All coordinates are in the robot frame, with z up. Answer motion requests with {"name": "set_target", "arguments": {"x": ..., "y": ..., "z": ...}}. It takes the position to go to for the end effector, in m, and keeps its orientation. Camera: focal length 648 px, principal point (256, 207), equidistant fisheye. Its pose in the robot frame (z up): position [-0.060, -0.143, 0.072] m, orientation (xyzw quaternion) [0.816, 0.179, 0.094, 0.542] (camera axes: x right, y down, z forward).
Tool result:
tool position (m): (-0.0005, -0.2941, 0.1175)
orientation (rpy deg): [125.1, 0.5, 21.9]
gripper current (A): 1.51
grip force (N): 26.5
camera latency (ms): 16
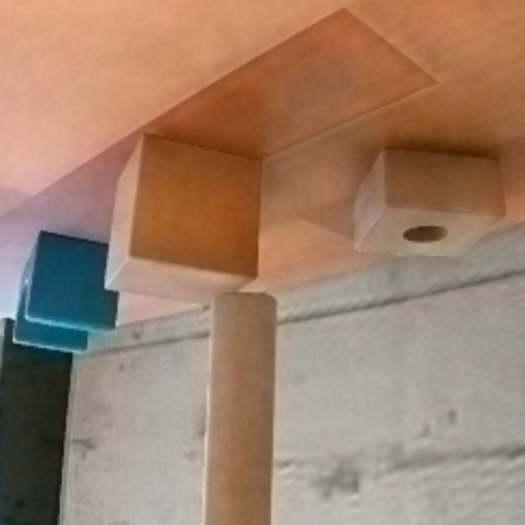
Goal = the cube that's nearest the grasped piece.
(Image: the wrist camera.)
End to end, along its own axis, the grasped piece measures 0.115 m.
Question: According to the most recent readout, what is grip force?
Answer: 26.5 N
